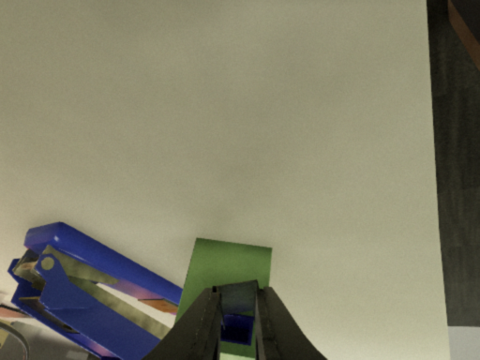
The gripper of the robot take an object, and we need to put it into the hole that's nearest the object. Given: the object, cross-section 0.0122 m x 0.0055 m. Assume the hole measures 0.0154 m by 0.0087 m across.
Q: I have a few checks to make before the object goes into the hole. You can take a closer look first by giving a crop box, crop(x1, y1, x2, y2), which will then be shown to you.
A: crop(160, 250, 270, 360)
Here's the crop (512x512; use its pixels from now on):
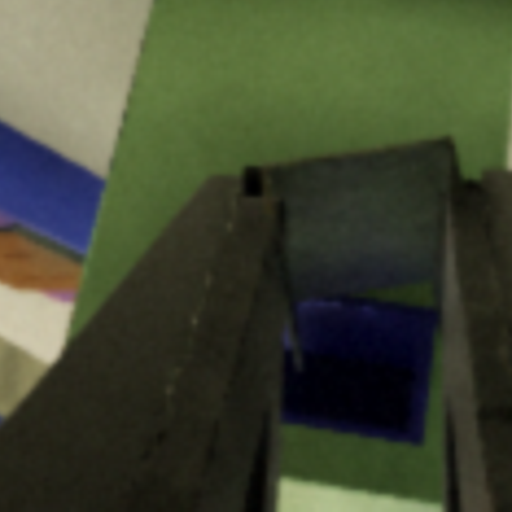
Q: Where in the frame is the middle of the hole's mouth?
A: (321, 358)
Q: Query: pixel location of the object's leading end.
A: (367, 321)
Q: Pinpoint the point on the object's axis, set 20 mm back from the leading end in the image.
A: (365, 254)
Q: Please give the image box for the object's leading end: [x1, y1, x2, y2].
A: [288, 274, 448, 371]
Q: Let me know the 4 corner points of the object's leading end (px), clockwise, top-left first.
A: (288, 298), (436, 274), (448, 346), (296, 371)
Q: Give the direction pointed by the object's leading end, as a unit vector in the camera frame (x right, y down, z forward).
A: [0.01, 0.60, 0.80]
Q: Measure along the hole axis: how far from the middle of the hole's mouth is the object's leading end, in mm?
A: Unclear from nearly end-on: about 0 to 10 mm. A side view would help.
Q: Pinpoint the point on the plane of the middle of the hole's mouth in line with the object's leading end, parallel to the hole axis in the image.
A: (367, 331)
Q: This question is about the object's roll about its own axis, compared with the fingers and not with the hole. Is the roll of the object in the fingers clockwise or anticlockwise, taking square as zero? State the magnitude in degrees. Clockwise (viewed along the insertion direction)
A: 10° anticlockwise
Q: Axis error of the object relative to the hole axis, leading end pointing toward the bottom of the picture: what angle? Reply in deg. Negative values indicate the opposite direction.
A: 0
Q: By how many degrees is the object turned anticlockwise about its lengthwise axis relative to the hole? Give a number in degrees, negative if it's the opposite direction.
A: 17
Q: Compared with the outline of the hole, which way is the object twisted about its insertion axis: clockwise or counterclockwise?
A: It's twisted counterclockwise.
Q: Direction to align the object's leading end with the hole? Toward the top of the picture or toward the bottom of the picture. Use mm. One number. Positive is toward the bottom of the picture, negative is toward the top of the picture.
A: 2
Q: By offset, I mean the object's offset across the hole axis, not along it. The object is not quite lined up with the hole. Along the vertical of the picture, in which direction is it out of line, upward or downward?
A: Upward
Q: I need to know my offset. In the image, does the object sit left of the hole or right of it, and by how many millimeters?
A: Right of it, 4 mm
